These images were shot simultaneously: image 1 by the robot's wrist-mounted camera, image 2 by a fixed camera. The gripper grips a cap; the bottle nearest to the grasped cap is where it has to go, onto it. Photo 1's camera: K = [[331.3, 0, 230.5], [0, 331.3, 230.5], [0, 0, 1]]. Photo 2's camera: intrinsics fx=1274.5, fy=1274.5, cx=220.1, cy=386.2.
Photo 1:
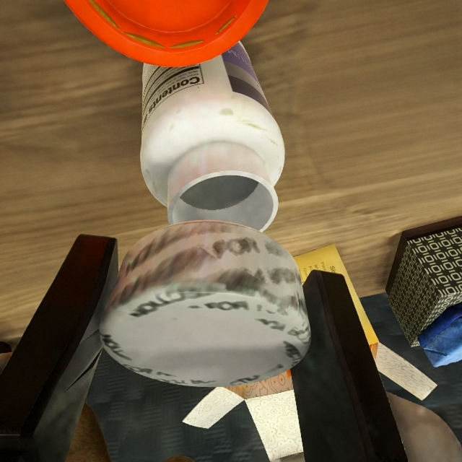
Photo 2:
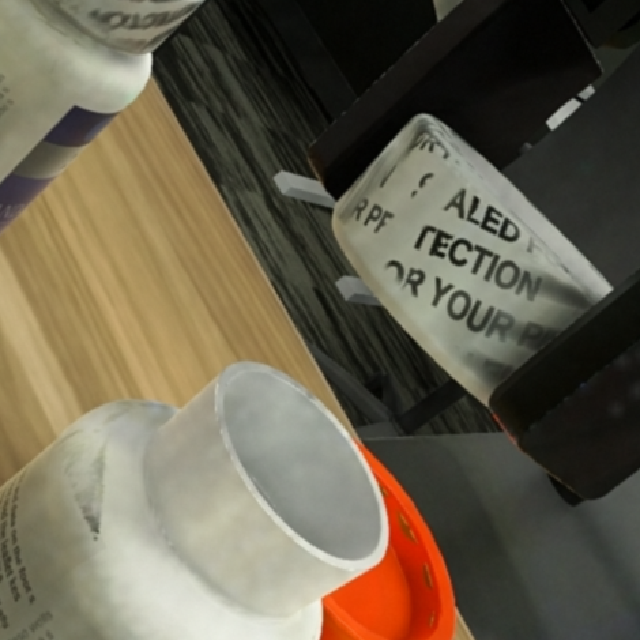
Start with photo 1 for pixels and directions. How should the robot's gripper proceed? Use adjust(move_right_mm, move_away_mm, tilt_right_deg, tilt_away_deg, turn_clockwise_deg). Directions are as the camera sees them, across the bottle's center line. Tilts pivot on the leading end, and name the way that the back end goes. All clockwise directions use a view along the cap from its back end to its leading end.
adjust(5.5, 4.7, 9, 6, 0)
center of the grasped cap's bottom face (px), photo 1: (212, 278)
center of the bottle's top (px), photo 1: (223, 214)
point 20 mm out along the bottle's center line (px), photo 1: (235, 275)
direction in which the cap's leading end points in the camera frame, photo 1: [0.02, -0.71, 0.71]
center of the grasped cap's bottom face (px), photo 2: (438, 325)
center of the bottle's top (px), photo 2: (305, 461)
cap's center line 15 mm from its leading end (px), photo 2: (529, 238)
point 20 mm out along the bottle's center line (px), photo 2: (426, 372)
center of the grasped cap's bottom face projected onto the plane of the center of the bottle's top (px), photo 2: (306, 426)
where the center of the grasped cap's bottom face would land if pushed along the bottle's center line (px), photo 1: (202, 206)

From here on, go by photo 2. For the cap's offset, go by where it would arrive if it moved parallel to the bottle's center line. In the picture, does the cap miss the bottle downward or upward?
It misses upward in the picture.

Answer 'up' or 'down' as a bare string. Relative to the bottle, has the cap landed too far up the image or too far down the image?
up
